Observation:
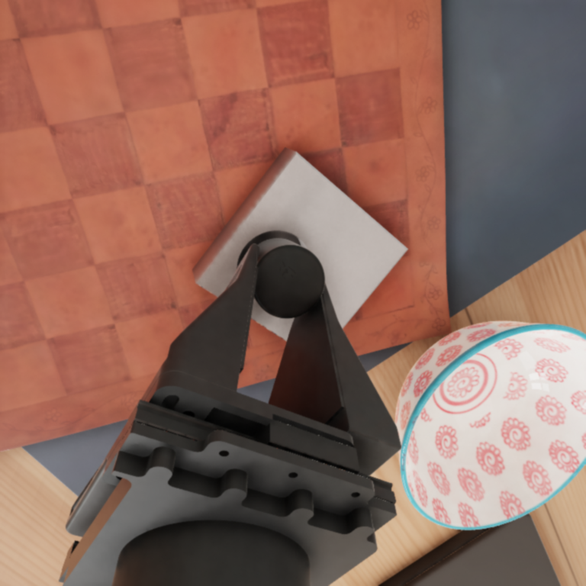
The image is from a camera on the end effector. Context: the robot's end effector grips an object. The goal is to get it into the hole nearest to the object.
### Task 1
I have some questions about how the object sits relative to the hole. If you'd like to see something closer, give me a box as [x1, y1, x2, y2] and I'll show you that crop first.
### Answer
[180, 210, 340, 370]
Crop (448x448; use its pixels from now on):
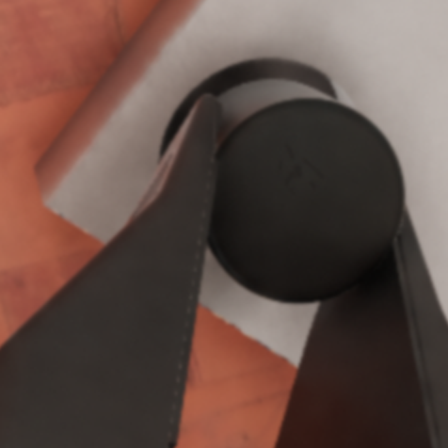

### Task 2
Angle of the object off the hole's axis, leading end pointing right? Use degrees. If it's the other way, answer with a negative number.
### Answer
1

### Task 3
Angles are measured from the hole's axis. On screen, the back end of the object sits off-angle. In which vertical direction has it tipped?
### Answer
Up

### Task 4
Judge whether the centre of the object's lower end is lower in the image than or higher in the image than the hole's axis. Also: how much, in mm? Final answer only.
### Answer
0.1 mm lower
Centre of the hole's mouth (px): (264, 162)
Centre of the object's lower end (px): (269, 172)
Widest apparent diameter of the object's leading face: 187 px
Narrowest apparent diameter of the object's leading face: 179 px
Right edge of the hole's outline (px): (366, 153)
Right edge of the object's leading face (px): (359, 164)
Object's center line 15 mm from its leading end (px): (292, 191)
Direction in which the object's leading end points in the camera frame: [-0.25, -0.23, 0.94]
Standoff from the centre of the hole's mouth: 4.5 mm
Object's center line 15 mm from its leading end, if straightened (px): (294, 205)
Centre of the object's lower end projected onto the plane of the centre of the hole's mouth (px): (263, 162)
